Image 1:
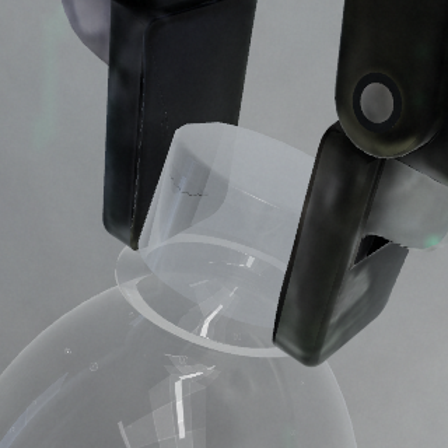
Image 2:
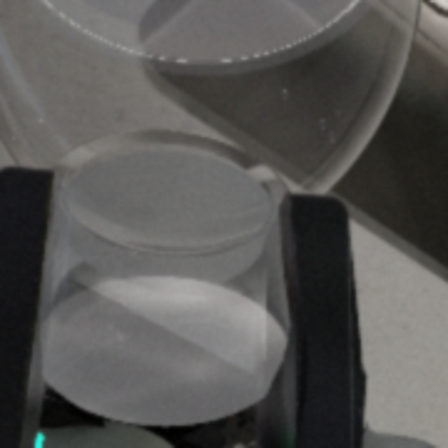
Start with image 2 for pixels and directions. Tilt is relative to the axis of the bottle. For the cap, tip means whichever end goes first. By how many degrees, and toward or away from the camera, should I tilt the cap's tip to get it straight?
5 degrees, toward the camera.

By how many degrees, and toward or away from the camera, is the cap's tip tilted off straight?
5 degrees, away from the camera.

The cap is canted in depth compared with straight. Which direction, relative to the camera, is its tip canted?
Away from the camera

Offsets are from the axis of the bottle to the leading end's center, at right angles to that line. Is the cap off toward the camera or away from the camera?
toward the camera

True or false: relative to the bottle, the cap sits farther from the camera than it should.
False

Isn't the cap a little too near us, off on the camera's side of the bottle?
Yes

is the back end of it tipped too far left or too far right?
right

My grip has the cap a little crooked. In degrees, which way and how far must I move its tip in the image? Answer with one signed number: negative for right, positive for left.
-3°

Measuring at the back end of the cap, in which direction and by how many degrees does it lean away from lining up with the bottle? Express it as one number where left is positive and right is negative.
-3°
